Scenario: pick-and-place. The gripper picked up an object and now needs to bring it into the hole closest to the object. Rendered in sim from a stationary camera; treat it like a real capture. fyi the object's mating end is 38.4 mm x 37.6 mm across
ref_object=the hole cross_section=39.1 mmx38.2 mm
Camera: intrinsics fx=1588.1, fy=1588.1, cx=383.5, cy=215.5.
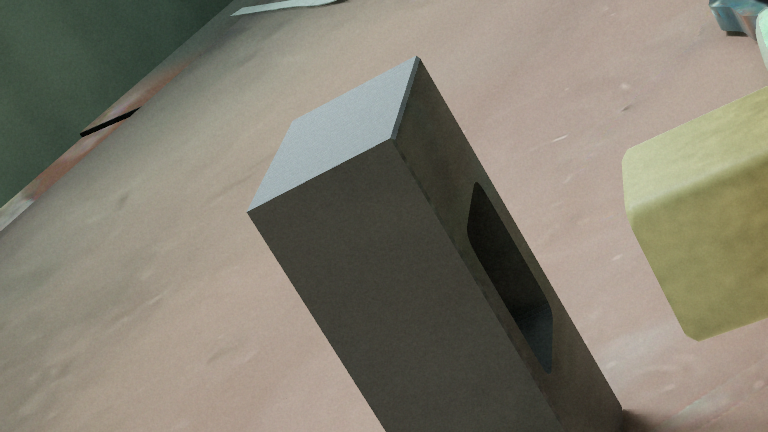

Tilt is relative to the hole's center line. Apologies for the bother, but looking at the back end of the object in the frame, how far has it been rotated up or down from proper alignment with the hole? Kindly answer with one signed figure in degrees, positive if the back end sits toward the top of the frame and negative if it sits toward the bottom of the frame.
-3°
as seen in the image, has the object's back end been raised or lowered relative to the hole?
it's been lowered.
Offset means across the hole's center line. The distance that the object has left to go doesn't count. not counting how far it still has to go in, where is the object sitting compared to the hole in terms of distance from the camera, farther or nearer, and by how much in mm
farther, 12 mm
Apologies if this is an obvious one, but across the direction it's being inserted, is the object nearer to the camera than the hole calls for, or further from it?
further
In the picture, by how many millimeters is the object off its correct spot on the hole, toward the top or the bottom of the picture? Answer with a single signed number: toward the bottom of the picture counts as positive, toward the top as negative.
+8 mm
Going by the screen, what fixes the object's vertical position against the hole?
Bring it higher
